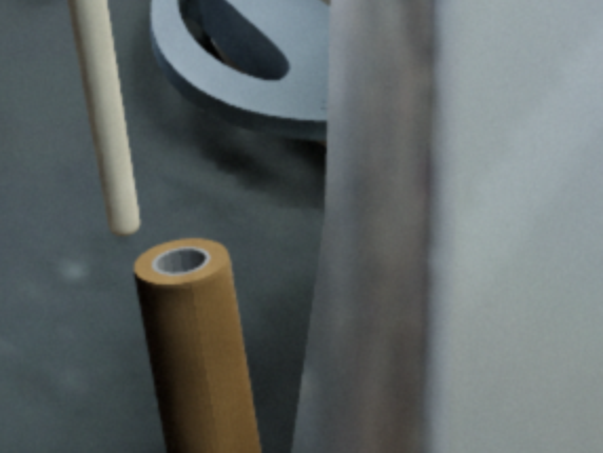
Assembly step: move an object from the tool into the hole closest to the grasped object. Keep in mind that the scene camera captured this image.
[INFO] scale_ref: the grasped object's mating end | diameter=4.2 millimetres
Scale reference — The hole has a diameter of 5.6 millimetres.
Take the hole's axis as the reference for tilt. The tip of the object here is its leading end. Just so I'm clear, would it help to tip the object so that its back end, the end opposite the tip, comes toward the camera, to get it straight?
No
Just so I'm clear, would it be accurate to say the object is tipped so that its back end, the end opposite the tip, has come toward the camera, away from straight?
Yes
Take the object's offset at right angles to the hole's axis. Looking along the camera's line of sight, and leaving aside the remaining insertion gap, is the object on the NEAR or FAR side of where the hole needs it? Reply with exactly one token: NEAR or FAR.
FAR
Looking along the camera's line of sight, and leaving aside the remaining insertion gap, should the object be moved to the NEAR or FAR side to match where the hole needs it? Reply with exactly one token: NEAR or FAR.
NEAR
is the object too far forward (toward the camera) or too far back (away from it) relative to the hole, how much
too far back, 4.7 mm
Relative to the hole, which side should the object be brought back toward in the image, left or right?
Right
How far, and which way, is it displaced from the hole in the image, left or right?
5.6 mm left
